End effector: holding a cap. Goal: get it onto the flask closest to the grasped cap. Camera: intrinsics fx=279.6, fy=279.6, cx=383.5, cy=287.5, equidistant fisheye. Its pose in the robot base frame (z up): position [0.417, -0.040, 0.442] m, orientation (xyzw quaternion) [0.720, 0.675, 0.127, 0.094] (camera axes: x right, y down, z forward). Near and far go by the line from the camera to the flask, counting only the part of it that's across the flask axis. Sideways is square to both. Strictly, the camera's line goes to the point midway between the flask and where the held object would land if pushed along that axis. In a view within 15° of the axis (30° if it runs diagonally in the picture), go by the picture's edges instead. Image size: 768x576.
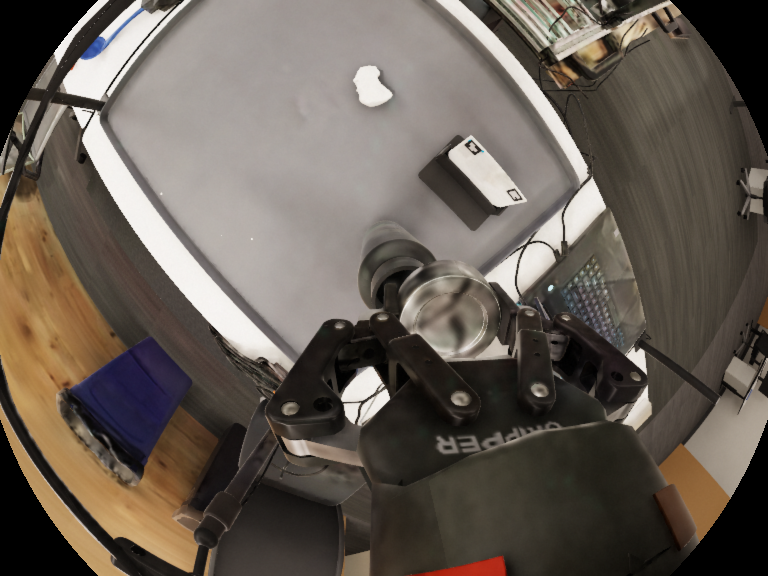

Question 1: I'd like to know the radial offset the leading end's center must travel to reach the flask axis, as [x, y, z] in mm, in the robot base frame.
[6.7, -18.0, 0.0]
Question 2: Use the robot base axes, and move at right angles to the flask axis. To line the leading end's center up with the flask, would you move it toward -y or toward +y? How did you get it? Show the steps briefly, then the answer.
Move to the right ≈ -19.1 mm, along [-0.43, 0.90, 0.00]
Move further from the camera ≈ -1.8 mm, along [0.90, 0.43, 0.00]
y: -19.1 × 0.9 + -1.8 × 0.43 = -18.0 mm
Final answer: -y
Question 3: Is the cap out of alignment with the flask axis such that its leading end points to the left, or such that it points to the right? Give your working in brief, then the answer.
Leading end at x=443, y=305
20 mm back along its center line: x=450, y=323
If it were straight, that would be at x=453, y=319
The difference has a component of 4.7 px to the left
At about 1.9 px/mm, that's 4.7 / 1.9 = 2.5 mm
Its tail end leans asin(2.5 / 20) = 7° that way, so its leading end points to the right
Final answer: right
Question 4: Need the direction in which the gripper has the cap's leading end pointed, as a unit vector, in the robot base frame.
[-0.13, 0.08, -0.99]
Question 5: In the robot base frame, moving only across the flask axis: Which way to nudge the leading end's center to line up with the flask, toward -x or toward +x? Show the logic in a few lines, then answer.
Move to the right ≈ -19.1 mm, along [-0.43, 0.90, 0.00]
Move further from the camera ≈ -1.8 mm, along [0.90, 0.43, 0.00]
x: -19.1 × -0.43 + -1.8 × 0.9 = 6.6 mm
Final answer: +x
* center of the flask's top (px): x=407, y=300
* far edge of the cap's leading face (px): x=460, y=339
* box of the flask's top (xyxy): [371, 265, 442, 333]
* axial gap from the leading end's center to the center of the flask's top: 28.9 mm
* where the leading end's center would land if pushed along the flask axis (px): x=433, y=289
